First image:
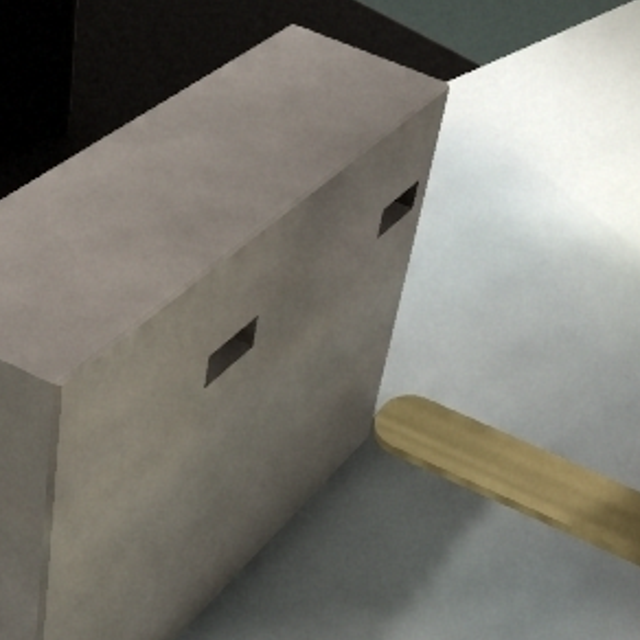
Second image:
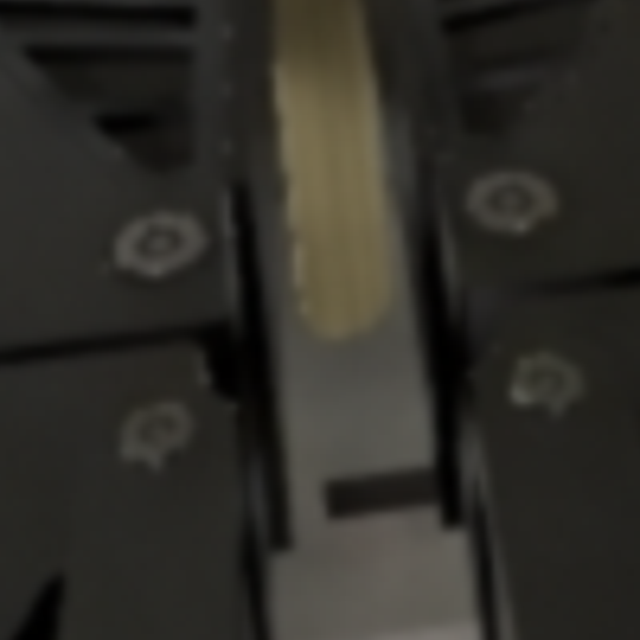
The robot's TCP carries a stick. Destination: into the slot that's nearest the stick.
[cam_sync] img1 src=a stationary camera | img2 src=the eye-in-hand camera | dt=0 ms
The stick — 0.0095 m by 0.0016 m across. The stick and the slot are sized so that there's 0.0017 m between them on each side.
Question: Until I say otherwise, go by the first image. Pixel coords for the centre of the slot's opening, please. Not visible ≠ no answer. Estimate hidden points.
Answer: [231, 351]
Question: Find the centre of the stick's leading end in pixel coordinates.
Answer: [380, 412]
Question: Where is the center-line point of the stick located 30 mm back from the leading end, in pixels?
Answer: [590, 506]
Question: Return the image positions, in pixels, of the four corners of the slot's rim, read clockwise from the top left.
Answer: [208, 356], [258, 315], [252, 346], [204, 388]
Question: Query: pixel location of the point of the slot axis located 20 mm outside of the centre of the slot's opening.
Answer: [363, 410]
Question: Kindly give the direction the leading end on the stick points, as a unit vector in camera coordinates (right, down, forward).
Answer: [-0.86, -0.42, 0.28]
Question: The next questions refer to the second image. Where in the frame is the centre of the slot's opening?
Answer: [382, 492]
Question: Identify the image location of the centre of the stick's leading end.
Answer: [349, 329]
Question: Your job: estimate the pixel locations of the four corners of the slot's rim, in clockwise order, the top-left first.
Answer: [322, 481], [438, 464], [444, 503], [324, 520]
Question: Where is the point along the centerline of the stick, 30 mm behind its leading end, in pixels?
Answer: [325, 85]
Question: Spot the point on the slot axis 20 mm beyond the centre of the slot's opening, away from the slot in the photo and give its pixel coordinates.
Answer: [365, 343]
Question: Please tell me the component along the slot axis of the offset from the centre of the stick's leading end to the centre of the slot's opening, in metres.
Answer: 0.022 m
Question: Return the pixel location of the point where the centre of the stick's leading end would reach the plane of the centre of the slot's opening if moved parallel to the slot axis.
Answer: [368, 491]
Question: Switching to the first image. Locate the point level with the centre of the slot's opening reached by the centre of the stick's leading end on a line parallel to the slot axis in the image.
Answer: [237, 348]
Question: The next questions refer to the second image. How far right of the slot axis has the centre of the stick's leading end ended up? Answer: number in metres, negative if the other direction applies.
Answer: -0.002
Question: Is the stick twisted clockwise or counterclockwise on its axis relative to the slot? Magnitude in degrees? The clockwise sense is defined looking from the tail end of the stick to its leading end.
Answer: Counterclockwise, 14°
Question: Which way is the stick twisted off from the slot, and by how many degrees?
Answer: Counterclockwise, 14°
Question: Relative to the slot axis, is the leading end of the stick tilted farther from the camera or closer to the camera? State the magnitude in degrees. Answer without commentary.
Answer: Farther, 1°
